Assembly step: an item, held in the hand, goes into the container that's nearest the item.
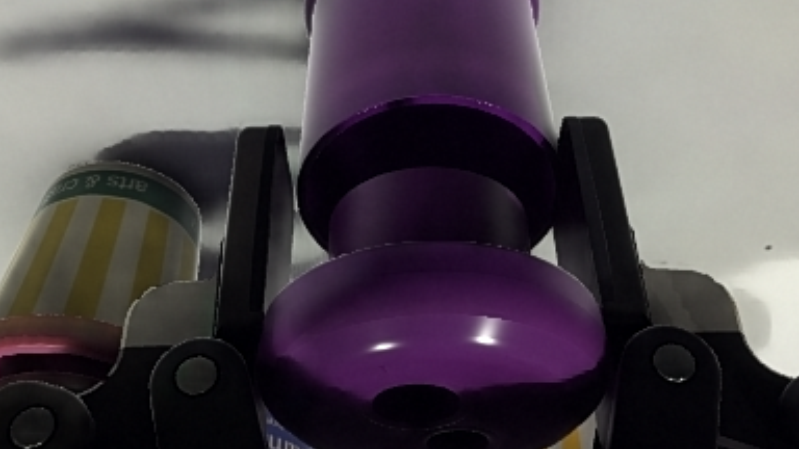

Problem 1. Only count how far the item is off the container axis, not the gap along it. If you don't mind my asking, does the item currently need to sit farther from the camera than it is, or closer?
farther

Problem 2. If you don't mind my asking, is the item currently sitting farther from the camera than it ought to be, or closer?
closer

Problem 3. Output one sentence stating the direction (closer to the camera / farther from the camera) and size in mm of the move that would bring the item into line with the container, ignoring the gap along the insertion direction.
Move it 4.9 mm farther from the camera.

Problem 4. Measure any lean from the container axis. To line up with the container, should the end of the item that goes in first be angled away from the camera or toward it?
away

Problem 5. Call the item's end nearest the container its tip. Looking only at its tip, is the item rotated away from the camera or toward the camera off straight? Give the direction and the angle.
Toward the camera, 7°

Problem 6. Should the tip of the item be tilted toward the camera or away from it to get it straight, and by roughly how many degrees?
Away from the camera, 7°
